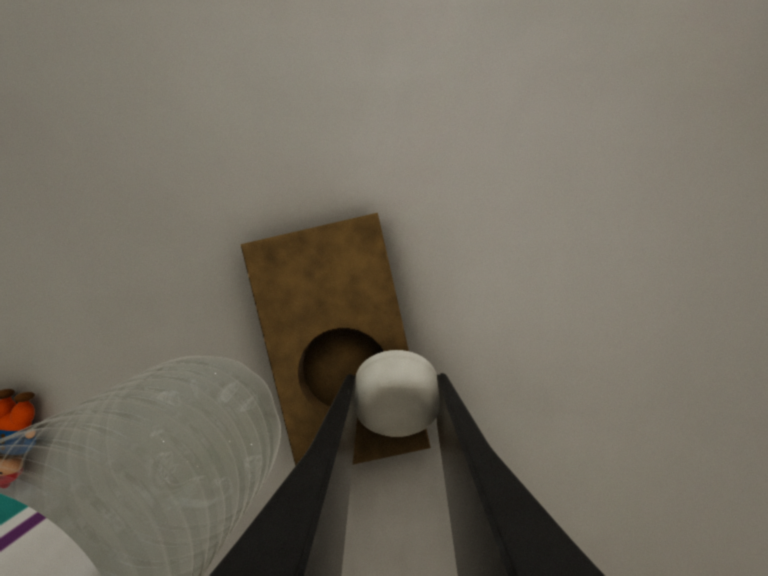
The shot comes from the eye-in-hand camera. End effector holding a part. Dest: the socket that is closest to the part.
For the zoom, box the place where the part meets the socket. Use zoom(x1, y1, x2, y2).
zoom(160, 200, 510, 550)
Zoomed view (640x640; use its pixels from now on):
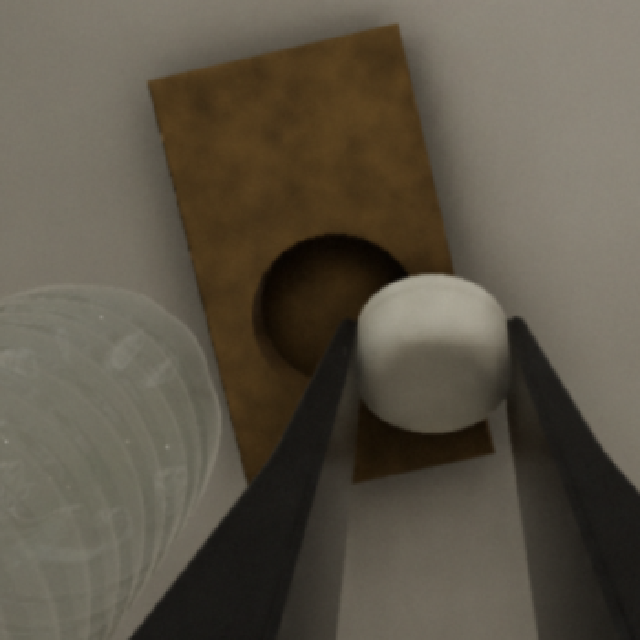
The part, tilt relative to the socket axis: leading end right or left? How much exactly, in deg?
Left, 5°
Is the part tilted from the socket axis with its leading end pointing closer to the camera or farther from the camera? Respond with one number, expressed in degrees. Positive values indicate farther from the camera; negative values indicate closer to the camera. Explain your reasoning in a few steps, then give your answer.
If it were straight, the part would be seen about 18° from end-on
It's seen about 44° from end-on
Its rear end leans 44 - 18 = 26° farther from the camera, so its leading end points closer to the camera
So: -26
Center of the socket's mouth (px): (336, 317)
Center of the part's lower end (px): (431, 333)
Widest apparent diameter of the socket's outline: 168 px
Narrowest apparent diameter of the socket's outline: 164 px
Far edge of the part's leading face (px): (416, 385)
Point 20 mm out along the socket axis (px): (321, 352)
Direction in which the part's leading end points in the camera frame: [0.01, -0.49, 0.87]
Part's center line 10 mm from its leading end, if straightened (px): (432, 352)
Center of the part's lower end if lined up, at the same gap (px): (330, 331)
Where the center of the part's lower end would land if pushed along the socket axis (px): (430, 319)
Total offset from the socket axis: 19.2 mm
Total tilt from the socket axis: 26°
